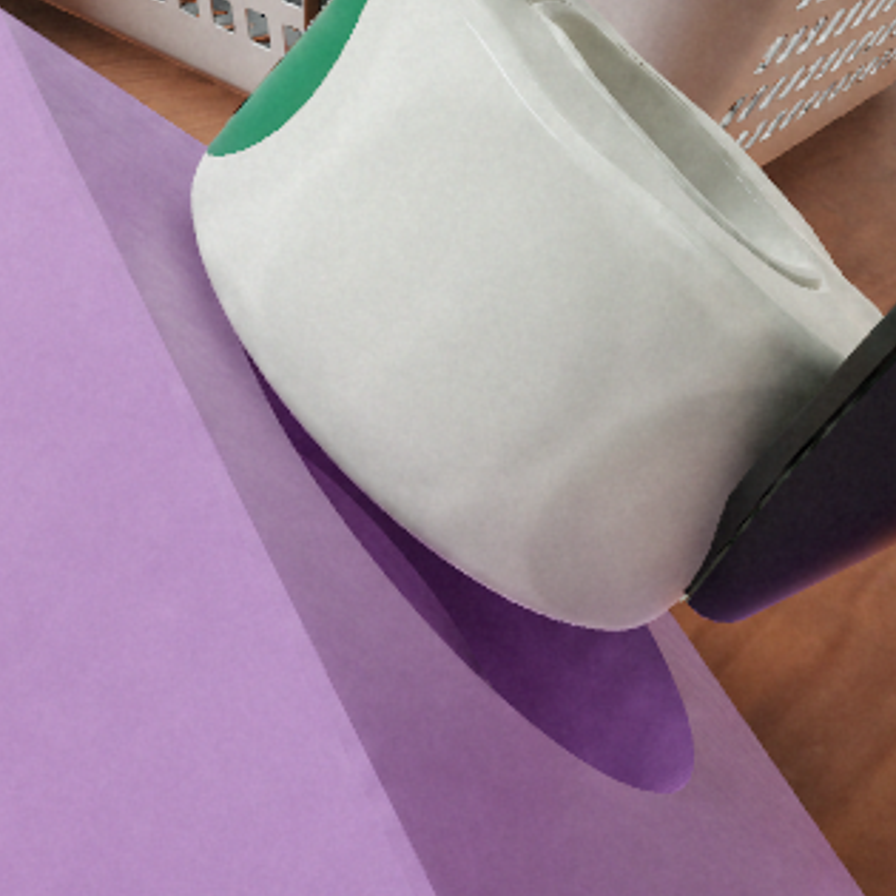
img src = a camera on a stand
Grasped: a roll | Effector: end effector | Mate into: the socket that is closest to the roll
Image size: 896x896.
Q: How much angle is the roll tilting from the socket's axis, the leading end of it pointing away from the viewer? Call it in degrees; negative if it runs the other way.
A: 9.1
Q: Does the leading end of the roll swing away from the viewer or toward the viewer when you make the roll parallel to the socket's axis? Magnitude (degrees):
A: 9.1° toward
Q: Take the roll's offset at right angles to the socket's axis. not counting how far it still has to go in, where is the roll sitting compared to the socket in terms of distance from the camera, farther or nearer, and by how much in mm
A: farther, 3.5 mm
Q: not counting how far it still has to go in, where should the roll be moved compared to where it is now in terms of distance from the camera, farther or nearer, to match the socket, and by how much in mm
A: nearer, 3.5 mm
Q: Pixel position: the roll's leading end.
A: (442, 372)
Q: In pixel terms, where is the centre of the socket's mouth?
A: (471, 499)
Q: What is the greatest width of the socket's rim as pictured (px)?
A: 692
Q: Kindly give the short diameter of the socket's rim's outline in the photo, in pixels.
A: 184
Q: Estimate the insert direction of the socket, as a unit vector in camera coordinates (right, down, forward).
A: [-0.73, 0.65, 0.21]
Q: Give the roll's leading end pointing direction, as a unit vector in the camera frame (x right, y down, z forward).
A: [-0.66, 0.66, 0.36]
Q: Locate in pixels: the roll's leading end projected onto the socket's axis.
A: (511, 466)
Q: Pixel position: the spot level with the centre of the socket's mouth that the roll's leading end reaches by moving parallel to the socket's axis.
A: (404, 405)
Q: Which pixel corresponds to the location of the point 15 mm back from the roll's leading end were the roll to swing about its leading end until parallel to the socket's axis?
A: (575, 255)
